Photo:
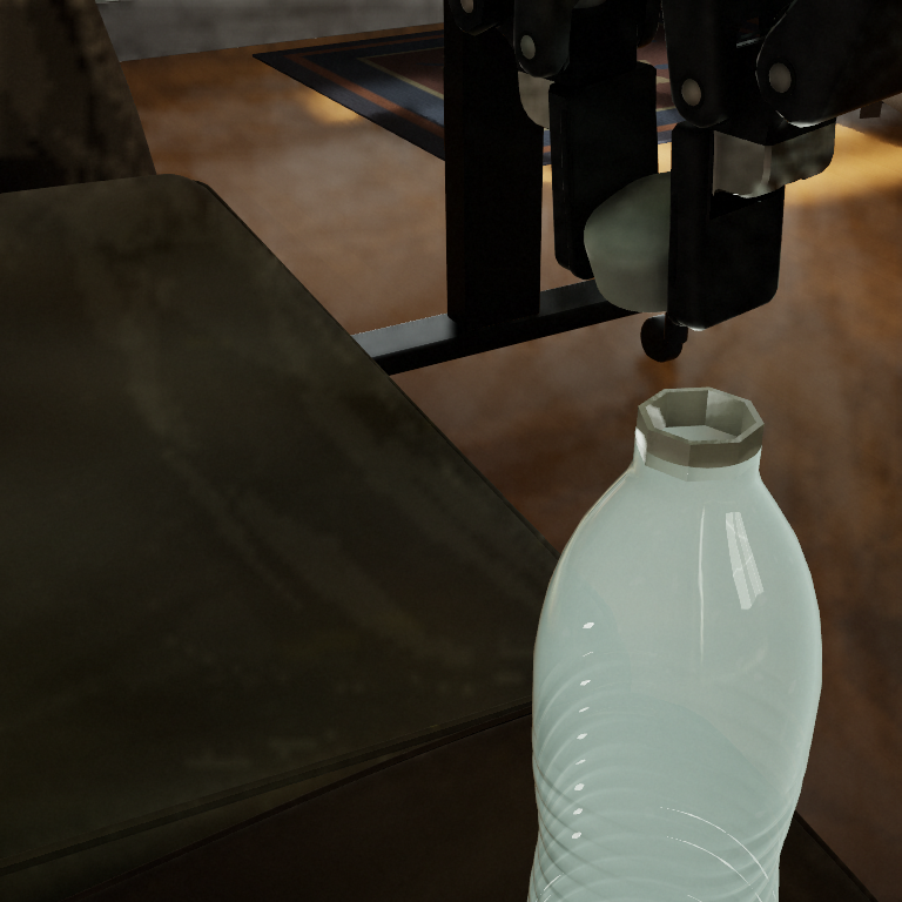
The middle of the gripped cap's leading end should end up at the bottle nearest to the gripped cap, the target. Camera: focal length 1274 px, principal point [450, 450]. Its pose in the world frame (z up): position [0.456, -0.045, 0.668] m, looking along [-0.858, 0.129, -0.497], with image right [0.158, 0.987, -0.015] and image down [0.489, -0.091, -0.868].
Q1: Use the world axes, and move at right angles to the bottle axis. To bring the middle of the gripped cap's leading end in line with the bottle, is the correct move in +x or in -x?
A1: +x
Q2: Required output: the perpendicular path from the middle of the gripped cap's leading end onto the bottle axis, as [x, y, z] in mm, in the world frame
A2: [9.9, 4.9, 0.0]
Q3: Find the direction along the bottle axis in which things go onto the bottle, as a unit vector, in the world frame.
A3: [0.00, 0.00, -1.00]
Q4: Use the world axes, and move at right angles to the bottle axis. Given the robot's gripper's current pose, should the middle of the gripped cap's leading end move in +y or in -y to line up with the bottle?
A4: +y
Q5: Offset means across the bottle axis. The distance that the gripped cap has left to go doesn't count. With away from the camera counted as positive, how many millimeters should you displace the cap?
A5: -7.6 mm
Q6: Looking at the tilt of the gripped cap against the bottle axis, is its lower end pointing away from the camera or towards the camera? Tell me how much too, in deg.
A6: away, 16°
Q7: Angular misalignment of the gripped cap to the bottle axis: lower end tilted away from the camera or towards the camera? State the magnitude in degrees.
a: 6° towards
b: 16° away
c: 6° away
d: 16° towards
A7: b
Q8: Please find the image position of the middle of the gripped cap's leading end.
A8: [671, 263]
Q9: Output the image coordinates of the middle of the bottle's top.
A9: [700, 414]
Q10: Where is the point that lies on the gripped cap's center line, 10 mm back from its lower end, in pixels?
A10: [660, 221]
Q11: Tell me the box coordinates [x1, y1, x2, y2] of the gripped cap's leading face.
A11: [596, 216, 748, 313]
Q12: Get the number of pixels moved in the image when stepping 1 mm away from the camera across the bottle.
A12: 2.4
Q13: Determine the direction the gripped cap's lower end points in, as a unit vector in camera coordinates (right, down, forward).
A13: [0.32, 0.69, 0.65]
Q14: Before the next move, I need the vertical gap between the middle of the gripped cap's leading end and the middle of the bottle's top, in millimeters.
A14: 28.2 mm
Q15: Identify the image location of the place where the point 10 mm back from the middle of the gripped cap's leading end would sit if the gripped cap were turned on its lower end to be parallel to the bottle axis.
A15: [675, 213]
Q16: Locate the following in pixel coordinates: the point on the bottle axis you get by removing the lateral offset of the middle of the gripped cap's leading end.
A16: [712, 280]
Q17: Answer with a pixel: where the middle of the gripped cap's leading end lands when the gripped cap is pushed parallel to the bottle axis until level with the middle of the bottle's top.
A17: [661, 393]
